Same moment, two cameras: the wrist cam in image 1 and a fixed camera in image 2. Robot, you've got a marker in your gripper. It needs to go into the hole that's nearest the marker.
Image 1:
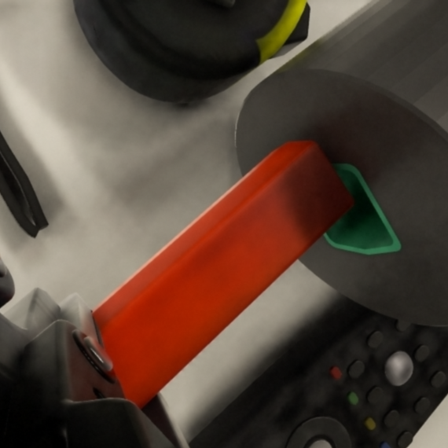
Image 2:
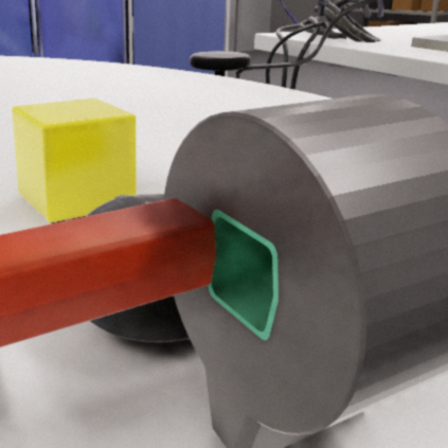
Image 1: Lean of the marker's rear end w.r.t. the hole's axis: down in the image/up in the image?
down
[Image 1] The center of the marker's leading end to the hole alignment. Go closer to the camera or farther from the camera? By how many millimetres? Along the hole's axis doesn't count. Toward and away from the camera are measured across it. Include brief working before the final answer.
Image 1: leading end at x=311, y=176, hole at x=341, y=210
Image 2: leading end at x=192, y=240, hole at x=239, y=272
Let g be the gap along the axis, d the offset away from image 1's camera, and s the offset downward in image 1
s ≈ -10.5 mm
In image 1 it looks -0.7 mm out along the axis: 0.84 g + 0.54 d + 0.03 s = -0.7
In image 2 it looks -10.4 mm across the axis (down is positive): 0.98 d + 0.22 s = -10.4
Solving: g = 4.8 mm, d = -8.3 mm
Final answer: farther, 8.3 mm
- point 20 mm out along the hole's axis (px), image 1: x=283, y=260
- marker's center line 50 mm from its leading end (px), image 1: x=151, y=322
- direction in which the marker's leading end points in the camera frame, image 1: [0.74, -0.64, 0.19]
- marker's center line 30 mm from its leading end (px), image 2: x=78, y=269
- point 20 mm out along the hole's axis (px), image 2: x=163, y=293
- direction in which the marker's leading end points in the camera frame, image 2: [0.86, -0.17, 0.48]
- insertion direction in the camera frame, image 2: [0.88, -0.16, 0.44]
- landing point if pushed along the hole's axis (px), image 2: x=209, y=236
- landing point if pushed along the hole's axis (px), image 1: x=326, y=164
